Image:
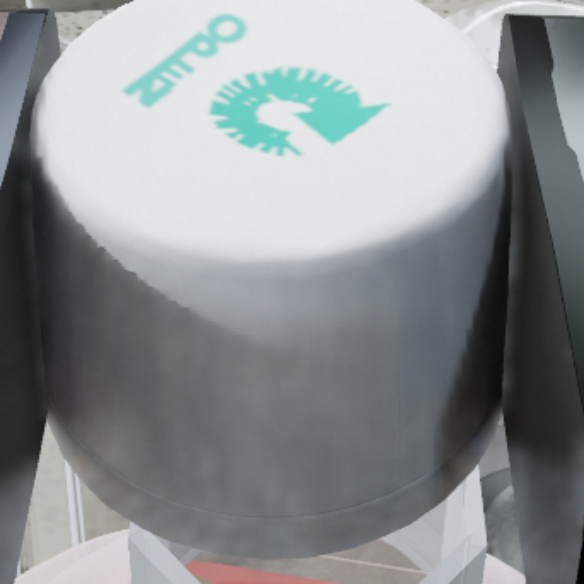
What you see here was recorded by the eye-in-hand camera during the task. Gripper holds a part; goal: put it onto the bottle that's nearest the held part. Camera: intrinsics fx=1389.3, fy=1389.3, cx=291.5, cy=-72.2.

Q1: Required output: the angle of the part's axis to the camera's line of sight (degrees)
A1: 42 degrees
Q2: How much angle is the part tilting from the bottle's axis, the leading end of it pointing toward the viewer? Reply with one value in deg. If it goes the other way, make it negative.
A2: 0
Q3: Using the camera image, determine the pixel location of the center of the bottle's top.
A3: [308, 478]
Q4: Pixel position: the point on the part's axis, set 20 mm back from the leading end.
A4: [271, 133]
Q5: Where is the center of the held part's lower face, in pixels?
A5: [274, 354]
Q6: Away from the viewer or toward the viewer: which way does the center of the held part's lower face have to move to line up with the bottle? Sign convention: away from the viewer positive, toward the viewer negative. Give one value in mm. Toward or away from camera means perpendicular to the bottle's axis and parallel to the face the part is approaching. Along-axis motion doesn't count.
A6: -1.9
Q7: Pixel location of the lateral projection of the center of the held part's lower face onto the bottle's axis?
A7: [310, 376]
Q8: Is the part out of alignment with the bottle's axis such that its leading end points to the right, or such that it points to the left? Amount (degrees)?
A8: right, 1 degree
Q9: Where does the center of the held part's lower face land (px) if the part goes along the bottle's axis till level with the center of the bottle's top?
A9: [274, 455]
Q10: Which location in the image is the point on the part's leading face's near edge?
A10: [268, 564]
